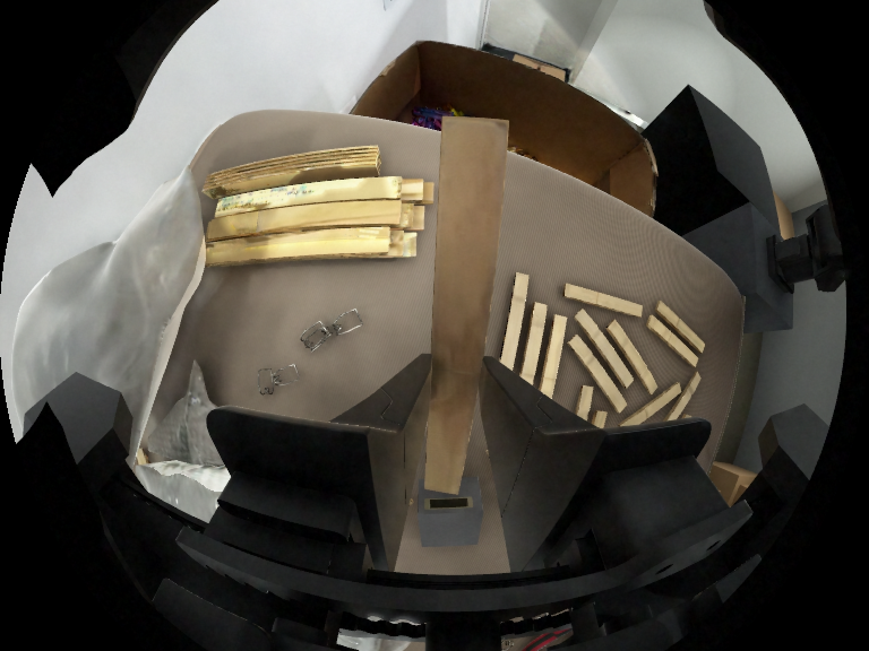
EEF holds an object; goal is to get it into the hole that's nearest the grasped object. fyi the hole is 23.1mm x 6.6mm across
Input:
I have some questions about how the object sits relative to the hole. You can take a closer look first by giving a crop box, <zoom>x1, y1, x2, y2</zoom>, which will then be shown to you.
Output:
<zoom>350, 360, 540, 550</zoom>
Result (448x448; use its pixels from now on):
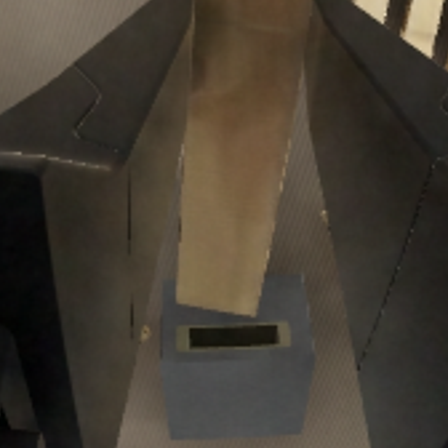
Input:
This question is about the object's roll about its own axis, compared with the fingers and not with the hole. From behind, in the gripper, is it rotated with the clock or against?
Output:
with
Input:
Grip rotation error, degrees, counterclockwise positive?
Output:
-9°
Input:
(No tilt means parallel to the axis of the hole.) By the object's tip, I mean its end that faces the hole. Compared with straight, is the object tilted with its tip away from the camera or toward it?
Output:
It's tilted with its tip away from the camera.
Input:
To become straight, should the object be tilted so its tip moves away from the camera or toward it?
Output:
It should be tilted so its tip moves toward the camera.
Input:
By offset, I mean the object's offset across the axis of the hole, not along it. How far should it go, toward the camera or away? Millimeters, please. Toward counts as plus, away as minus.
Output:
-2.1 mm
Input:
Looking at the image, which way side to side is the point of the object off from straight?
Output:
Left
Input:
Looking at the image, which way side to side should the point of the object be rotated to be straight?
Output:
Right
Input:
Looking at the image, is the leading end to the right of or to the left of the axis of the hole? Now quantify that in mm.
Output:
4.1 mm left
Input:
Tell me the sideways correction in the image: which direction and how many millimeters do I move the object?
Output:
Right, 4.1 mm
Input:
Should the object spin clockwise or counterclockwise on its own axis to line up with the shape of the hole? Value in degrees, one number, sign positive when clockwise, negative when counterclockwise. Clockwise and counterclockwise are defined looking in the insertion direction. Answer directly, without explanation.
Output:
-12
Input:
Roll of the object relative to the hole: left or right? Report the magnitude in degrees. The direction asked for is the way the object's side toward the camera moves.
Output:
12 degrees left
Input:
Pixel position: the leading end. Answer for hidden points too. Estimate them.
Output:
(216, 306)
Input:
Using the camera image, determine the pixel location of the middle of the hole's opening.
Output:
(233, 336)
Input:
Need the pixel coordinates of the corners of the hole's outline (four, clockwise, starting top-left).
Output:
(187, 328), (277, 324), (279, 344), (187, 348)
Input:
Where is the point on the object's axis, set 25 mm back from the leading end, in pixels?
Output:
(224, 247)
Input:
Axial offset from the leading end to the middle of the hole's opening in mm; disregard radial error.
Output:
16.9 mm
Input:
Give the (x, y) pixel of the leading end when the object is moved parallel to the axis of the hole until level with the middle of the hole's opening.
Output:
(217, 343)
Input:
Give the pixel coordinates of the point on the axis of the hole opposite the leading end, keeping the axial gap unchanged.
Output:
(233, 299)
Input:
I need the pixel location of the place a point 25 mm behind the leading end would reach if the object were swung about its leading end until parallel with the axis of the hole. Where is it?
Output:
(215, 238)
